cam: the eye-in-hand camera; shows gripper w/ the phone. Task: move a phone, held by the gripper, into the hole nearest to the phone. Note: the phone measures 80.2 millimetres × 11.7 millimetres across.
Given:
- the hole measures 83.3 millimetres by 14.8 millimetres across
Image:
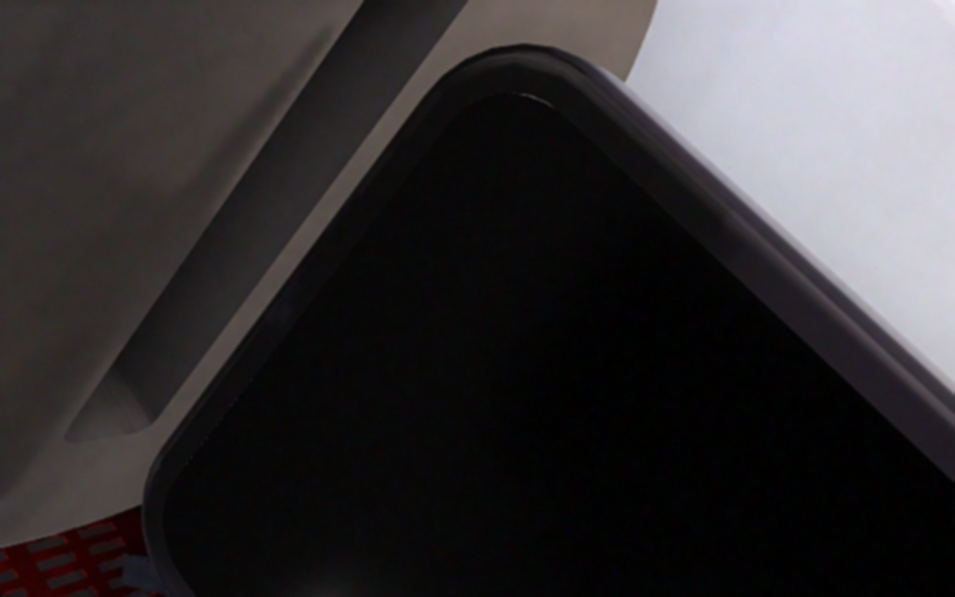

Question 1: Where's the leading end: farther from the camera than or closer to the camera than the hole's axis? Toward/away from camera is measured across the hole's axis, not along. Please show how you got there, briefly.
Leading end at (303, 283), hole at (263, 216)
Gap along the axis ≈ 11.2 mm
Pushed straight in, it lands at (252, 216)
Its miss has a component of 6.2 px closer to the camera
Scale that way ≈ 4.64 px/mm
Offset = 6.2 / 4.64 = 1.3 mm
=> closer

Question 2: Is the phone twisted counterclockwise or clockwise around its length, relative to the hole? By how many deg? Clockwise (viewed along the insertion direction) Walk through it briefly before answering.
Across its leading end, its midline runs from (162, 468) to (478, 52)
Matched to the hole, that would run from (165, 468) to (476, 51)
So it's rolled about 1° clockwise
=> 1° clockwise

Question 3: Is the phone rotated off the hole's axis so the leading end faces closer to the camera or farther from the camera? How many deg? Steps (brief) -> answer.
Leading end at (303, 283)
30 mm back along its center line: (477, 480)
If it were straight, that would be at (459, 490)
The difference has a component of 5.4 px farther from the camera
At about 2.03 px/mm, that's 5.4 / 2.03 = 2.7 mm
Its back end leans asin(2.7 / 30) = 5° that way, so its leading end points closer to the camera
=> 5° closer

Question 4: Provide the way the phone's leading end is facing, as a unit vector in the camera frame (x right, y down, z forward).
[-0.67, -0.70, 0.26]
